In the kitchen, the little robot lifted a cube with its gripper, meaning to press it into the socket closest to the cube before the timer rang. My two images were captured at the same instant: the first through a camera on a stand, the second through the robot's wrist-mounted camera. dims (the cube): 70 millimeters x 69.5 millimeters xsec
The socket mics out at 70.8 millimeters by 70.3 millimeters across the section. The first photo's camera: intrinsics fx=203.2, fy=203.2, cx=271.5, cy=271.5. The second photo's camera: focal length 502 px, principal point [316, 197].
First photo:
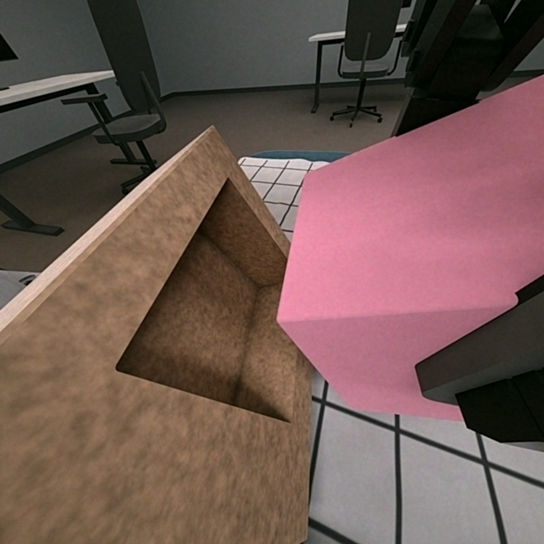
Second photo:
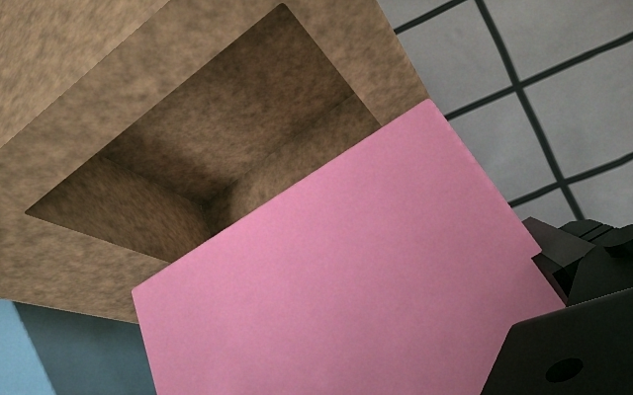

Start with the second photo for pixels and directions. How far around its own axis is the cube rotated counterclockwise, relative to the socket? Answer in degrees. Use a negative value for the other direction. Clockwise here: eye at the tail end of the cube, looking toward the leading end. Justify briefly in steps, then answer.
Across its leading end, its midline runs from [223, 312] to [458, 168]
Matched to the socket, that would run from [228, 313] to [456, 165]
So it's rolled about 4° clockwise
So: -4

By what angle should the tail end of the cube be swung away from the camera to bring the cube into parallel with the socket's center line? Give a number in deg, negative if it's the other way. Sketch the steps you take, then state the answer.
If it were straight, the cube would be seen about 63° from end-on
It's seen about 67° from end-on
Its tail end leans 67 - 63 = 4° away from the camera, so its leading end points towards the camera
So: -4

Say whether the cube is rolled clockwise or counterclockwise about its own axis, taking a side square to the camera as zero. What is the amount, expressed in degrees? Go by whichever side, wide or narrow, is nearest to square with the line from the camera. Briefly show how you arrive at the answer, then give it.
Across its leading end, its midline runs from [223, 312] to [458, 168]
Square to the camera, that would run from [209, 306] to [459, 181]
So it's rolled about 12° counterclockwise
So: 12° counterclockwise

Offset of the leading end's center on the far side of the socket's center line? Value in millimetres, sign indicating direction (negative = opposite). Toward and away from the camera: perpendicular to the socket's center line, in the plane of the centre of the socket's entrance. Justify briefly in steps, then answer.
The second photo: leading end at [334, 244], socket at [245, 181]
The first photo: leading end at [326, 288], socket at [259, 300]
Let g be the gap along the axis, d the offset away from the second photo's camera, and s the offset to the right in the second photo
s ≈ 14.2 mm
In the second photo it looks 22.6 mm out along the axis: 0.8 g + 0.6 d - 0.04 s = 22.6
In the first photo it looks 0.4 mm across the axis (down is positive): 0.83 d - 0.55 s = 0.4
Solving: g = 21.5 mm, d = 9.9 mm
So: 9.9

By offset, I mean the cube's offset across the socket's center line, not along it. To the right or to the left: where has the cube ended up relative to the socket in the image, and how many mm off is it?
To the right, 14.2 mm

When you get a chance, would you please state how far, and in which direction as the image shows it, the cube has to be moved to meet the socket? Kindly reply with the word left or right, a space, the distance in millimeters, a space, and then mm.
left 14.2 mm
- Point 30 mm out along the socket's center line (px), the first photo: [336, 285]
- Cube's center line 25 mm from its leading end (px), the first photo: [395, 278]
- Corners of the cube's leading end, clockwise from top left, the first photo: [304, 173], [342, 278], [349, 409], [274, 321]
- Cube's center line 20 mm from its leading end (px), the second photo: [370, 315]
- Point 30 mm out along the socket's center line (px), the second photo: [285, 281]
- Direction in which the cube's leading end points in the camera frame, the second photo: [-0.40, -0.78, 0.48]
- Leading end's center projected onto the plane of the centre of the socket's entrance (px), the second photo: [303, 179]
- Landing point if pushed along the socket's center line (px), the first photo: [280, 297]
